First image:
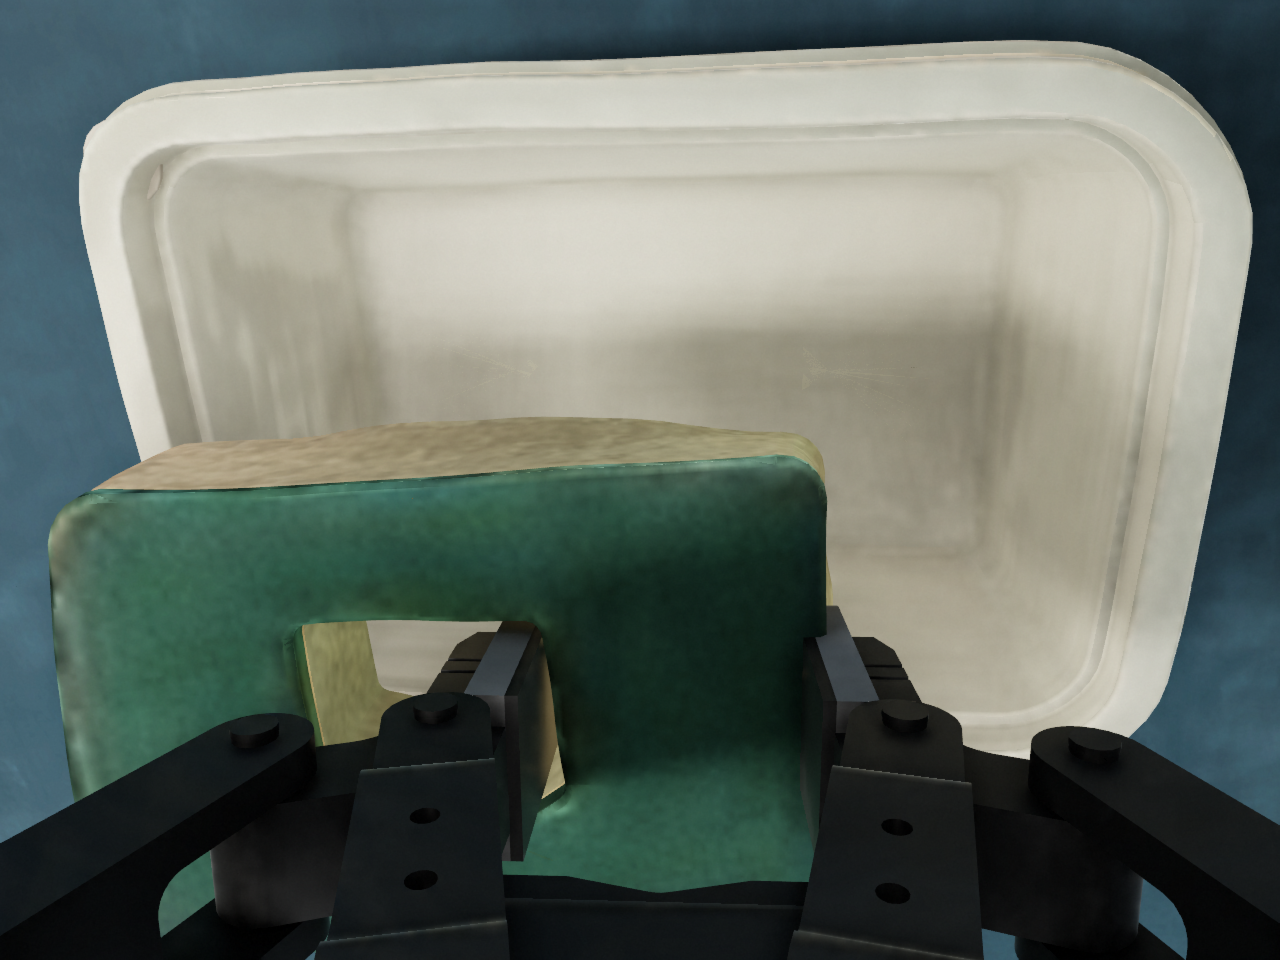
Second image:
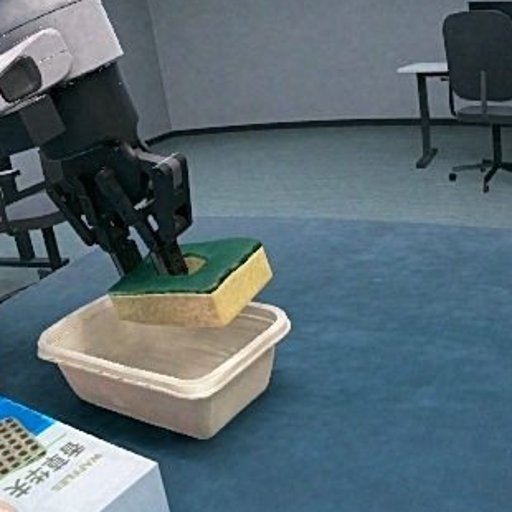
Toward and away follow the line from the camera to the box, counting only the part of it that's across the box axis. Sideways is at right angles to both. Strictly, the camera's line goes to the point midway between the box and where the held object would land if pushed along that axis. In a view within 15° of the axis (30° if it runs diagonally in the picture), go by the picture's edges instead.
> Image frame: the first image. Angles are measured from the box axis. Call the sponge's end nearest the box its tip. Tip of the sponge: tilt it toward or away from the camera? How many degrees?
Toward, 12.2°
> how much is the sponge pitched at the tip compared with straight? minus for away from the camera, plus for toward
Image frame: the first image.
-12.2°
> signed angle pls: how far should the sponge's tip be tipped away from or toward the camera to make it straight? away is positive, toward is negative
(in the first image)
-12.2°
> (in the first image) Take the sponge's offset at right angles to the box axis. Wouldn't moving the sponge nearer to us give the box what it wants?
Yes
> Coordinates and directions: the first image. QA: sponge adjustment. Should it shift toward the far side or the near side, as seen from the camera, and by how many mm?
Near side, 30 mm
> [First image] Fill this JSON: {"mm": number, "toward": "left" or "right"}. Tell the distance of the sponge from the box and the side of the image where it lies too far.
{"mm": 8, "toward": "left"}
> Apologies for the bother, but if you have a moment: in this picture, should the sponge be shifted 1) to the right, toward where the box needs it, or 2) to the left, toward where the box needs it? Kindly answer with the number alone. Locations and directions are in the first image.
1
